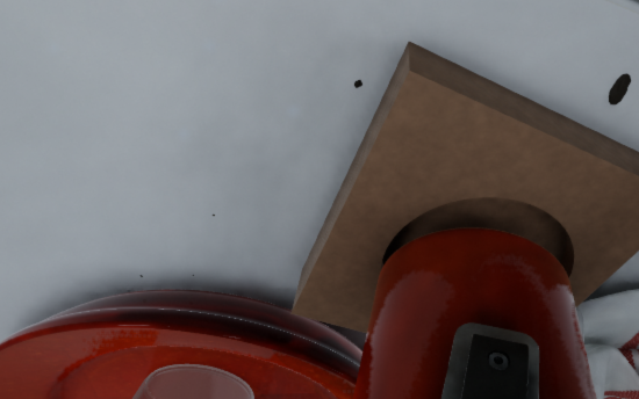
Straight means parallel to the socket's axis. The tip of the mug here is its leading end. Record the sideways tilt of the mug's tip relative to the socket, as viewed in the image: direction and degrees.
Right, 7°

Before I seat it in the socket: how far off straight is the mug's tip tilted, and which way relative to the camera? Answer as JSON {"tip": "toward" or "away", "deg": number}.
{"tip": "toward", "deg": 3}

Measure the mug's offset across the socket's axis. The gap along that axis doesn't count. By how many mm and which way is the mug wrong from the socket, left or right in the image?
3.4 mm left

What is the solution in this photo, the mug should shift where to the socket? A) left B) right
B
